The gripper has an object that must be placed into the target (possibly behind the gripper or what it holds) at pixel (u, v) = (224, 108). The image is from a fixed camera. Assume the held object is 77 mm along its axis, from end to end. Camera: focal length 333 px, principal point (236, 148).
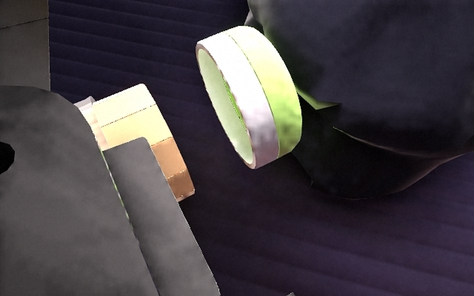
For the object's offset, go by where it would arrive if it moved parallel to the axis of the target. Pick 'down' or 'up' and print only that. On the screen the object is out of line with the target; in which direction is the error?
down
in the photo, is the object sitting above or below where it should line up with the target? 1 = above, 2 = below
2
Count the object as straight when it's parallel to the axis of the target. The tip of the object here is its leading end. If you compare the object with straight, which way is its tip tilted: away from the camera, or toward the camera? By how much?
Away from the camera, 5 degrees
